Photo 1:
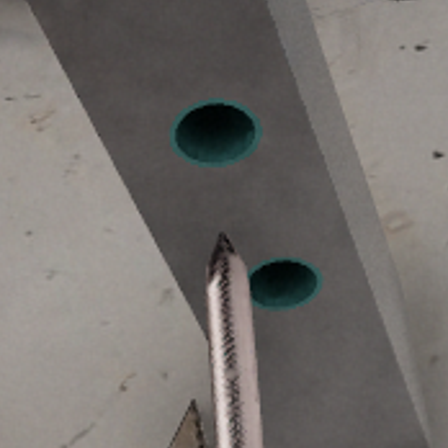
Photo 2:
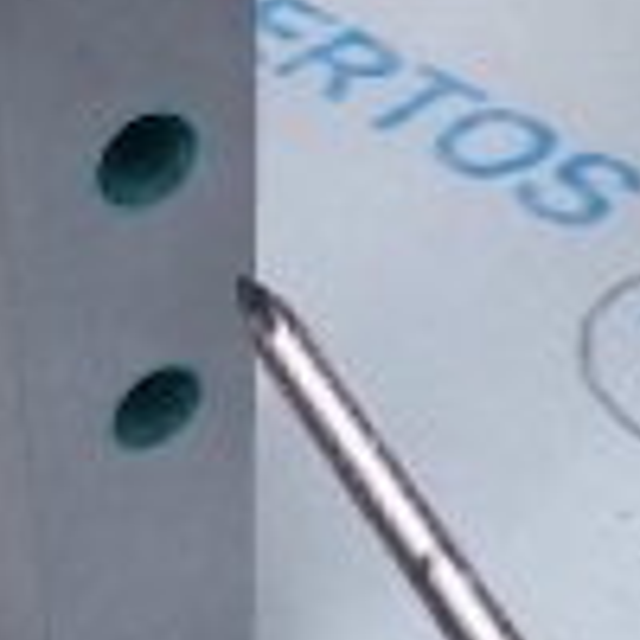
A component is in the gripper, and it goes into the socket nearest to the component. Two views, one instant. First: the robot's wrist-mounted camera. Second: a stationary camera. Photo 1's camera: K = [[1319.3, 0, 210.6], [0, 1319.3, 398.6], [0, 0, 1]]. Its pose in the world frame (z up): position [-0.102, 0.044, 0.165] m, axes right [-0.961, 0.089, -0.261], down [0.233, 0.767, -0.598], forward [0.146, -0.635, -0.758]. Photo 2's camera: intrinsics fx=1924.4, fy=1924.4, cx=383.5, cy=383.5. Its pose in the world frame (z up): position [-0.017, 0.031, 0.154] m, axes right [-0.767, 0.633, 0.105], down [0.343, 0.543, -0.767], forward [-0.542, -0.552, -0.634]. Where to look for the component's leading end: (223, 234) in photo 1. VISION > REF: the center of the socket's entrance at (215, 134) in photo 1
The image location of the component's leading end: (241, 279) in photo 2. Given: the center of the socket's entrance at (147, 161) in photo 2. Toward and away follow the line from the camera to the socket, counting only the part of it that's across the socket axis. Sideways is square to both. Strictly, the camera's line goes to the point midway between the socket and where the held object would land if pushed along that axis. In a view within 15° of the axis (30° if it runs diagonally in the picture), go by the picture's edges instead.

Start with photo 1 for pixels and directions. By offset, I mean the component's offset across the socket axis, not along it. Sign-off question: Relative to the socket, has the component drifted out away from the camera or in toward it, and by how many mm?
Out away from the camera, 2.1 mm
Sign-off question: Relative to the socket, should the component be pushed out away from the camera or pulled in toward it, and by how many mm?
In toward the camera, 2.1 mm
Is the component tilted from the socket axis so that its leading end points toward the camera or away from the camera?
Toward
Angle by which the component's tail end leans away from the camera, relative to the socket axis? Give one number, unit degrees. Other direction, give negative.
+13
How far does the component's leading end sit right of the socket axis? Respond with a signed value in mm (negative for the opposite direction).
0.0
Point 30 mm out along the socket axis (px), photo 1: (231, 339)
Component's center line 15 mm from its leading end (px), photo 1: (231, 362)
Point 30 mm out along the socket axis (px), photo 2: (385, 382)
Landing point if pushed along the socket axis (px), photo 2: (142, 185)
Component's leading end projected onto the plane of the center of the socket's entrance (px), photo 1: (216, 149)
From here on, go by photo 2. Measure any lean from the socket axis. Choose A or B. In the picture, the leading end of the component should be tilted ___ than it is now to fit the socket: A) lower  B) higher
A
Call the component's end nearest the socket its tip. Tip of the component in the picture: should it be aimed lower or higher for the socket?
lower
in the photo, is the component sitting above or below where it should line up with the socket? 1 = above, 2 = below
2
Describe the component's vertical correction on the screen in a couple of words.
Move it up
